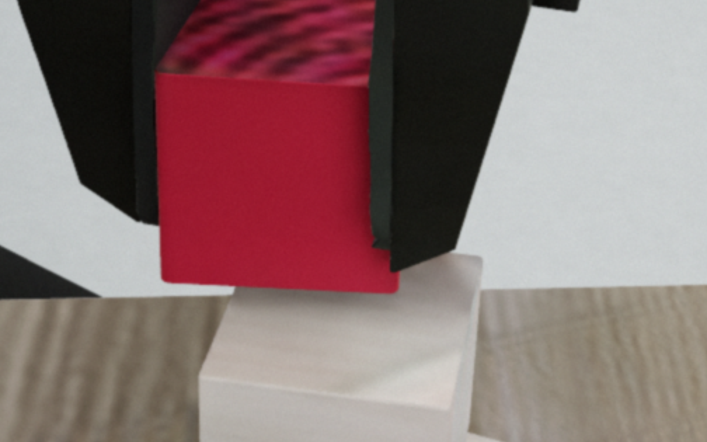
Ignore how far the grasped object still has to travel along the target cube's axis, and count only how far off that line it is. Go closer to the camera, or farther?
Closer.

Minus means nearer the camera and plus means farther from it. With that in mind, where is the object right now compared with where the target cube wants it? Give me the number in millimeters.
+13 mm

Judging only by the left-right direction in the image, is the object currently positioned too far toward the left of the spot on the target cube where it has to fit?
Yes

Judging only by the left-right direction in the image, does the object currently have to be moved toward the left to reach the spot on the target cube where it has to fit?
No

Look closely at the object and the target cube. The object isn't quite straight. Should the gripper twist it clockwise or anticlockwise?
clockwise
